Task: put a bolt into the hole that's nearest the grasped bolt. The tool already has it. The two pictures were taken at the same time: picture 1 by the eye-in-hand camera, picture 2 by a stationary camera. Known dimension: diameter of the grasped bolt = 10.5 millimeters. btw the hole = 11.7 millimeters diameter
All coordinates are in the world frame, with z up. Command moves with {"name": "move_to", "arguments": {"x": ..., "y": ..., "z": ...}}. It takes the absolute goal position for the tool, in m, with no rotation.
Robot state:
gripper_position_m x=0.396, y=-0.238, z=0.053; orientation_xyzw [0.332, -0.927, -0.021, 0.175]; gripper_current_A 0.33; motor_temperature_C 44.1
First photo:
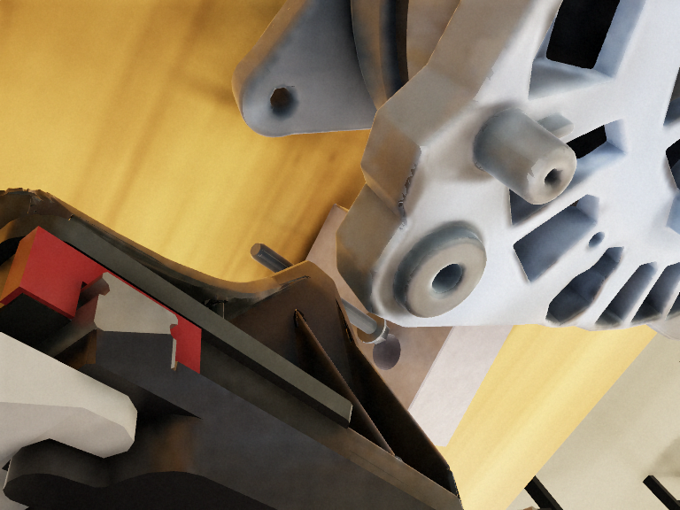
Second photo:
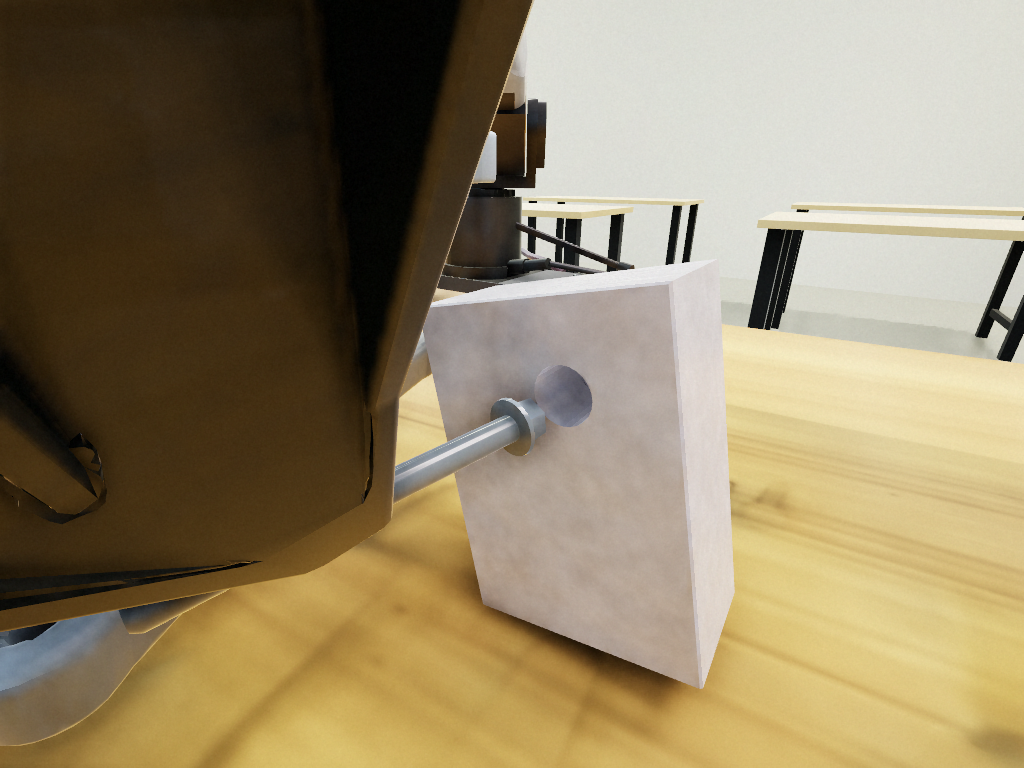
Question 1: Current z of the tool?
0.053 m
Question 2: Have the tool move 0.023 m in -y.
{"name": "move_to", "arguments": {"x": 0.396, "y": -0.261, "z": 0.053}}
